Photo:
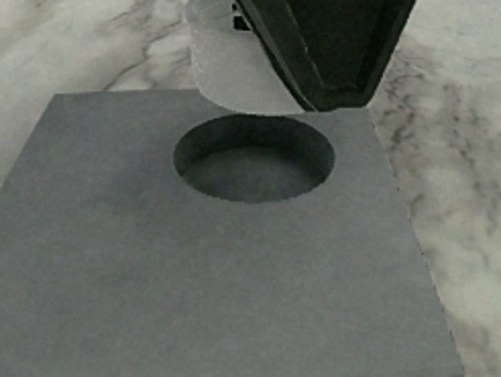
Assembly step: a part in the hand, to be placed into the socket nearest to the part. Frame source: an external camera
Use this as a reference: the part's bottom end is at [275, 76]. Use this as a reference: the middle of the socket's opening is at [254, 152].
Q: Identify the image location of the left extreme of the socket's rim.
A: [173, 151]

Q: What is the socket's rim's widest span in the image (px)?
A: 162

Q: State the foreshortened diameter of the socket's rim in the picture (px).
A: 90

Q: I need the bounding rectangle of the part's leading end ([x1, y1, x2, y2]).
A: [195, 44, 356, 118]

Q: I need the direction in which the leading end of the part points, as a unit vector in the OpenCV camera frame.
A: [-0.03, 0.74, 0.67]

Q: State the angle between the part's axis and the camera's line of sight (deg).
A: 63

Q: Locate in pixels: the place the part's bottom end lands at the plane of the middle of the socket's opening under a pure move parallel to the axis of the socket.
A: [273, 146]

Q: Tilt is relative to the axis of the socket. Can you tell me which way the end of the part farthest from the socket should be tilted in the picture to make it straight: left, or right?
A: Right

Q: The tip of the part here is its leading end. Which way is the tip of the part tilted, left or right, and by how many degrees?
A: Right, 3 degrees

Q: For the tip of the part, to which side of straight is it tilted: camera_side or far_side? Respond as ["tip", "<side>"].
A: ["tip", "far_side"]

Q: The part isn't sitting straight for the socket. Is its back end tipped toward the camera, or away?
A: Toward

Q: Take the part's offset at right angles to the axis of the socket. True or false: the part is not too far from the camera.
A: False

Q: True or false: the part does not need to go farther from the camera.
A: True
